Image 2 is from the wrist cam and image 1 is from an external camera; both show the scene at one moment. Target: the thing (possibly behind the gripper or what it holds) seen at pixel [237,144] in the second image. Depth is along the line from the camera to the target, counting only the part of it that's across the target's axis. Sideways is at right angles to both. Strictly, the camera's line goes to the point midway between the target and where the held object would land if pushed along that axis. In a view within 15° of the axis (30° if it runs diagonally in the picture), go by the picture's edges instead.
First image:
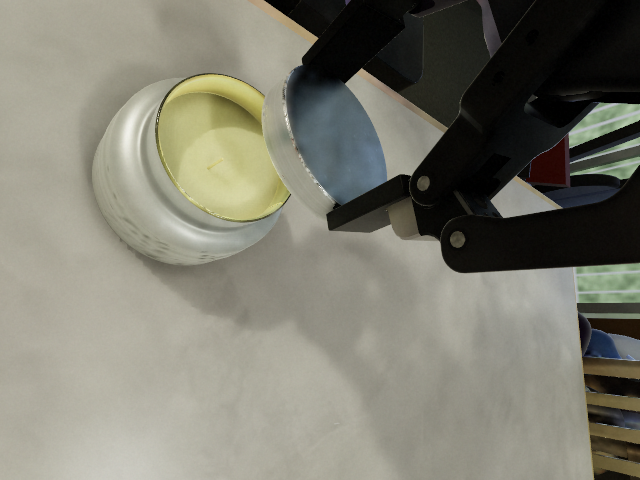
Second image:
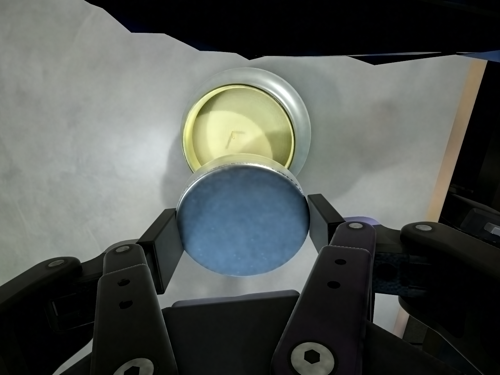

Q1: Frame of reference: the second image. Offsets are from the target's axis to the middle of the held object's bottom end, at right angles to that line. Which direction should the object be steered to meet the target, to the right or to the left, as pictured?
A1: It should be steered to the left.
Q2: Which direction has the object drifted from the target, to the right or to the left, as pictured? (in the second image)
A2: It has drifted to the right.
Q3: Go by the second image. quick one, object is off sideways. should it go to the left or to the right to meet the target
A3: to the left
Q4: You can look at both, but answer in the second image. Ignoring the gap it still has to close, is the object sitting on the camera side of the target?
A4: No
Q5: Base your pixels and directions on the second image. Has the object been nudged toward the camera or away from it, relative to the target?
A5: Away from it
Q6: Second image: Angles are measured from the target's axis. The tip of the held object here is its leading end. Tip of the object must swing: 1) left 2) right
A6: 2
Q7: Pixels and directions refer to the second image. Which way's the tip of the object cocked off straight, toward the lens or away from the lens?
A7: Toward
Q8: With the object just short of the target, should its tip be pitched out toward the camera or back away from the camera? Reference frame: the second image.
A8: Back away from the camera
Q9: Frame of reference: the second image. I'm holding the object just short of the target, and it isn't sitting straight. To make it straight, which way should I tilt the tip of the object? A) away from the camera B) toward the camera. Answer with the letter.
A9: A
